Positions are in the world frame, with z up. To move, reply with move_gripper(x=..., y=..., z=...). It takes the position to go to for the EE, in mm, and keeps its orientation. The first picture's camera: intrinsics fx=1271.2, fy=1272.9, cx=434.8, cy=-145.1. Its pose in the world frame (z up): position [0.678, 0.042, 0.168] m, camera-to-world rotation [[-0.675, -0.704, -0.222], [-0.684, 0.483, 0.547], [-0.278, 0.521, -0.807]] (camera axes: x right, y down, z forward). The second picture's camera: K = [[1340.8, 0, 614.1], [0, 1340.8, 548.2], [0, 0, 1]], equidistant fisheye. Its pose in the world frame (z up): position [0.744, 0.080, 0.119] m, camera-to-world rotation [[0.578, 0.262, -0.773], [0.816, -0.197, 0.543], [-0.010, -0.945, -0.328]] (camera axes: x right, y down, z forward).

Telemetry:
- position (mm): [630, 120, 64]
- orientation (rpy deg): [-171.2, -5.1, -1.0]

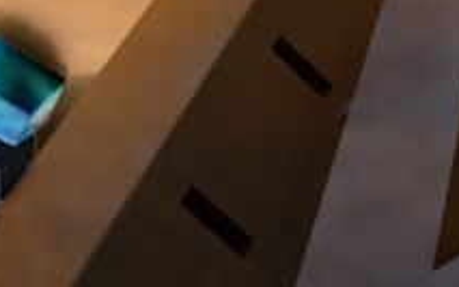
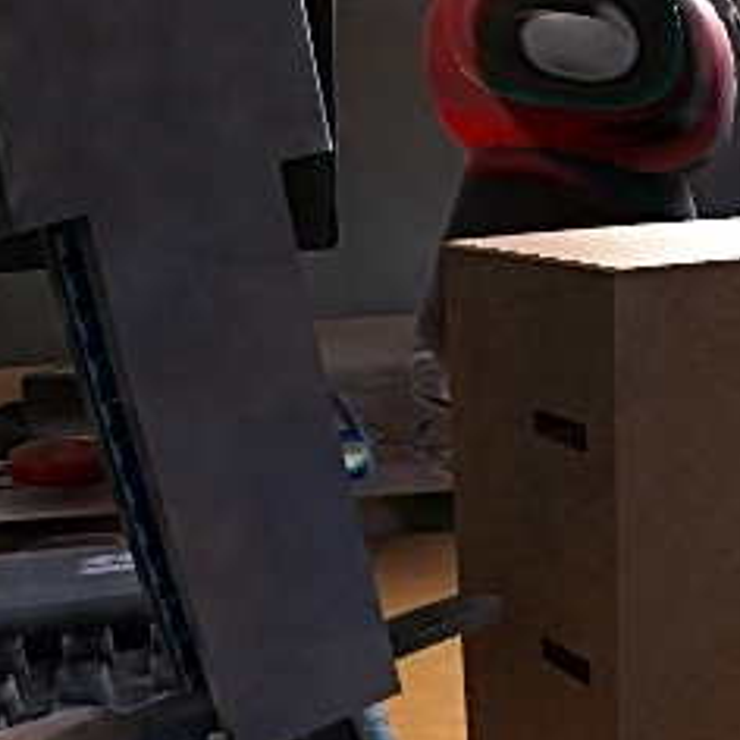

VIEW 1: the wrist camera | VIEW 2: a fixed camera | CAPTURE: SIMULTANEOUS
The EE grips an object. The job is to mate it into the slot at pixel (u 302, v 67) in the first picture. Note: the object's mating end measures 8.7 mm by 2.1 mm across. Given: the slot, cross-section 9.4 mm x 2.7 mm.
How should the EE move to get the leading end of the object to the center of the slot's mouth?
move_gripper(x=638, y=124, z=59)
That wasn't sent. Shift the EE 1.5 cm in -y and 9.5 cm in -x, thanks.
move_gripper(x=535, y=105, z=64)
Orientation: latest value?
[-171.2, -5.1, -1.0]
